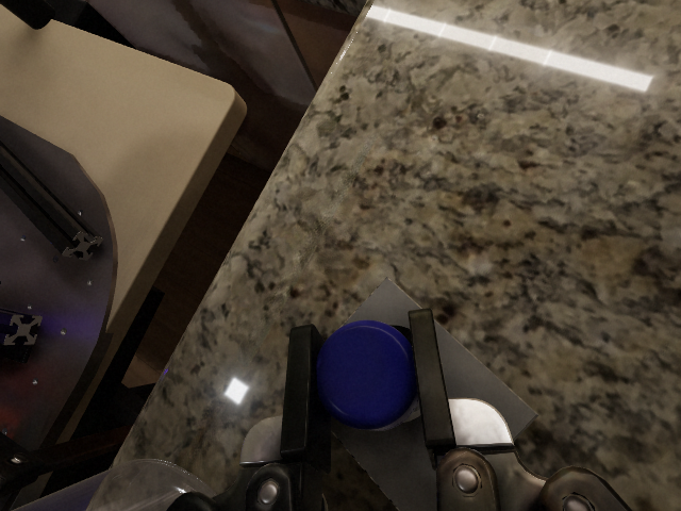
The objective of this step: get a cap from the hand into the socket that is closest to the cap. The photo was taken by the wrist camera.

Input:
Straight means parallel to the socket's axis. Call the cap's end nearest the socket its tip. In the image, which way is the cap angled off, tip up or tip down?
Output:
Tip down
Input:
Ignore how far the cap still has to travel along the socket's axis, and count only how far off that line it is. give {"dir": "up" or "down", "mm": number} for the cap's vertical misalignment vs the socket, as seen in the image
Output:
{"dir": "down", "mm": 2}
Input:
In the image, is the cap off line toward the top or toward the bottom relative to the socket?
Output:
Toward the bottom
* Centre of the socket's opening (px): [391, 372]
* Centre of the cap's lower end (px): [375, 380]
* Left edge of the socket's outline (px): [345, 371]
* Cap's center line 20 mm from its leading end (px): [364, 370]
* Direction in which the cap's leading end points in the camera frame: [0.24, 0.44, 0.87]
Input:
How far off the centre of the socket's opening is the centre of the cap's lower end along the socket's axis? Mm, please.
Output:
Unclear when looking along the axis: about 4 to 19 mm. A side view would settle it.
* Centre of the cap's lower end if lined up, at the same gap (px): [388, 374]
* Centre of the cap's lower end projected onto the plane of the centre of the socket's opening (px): [378, 378]
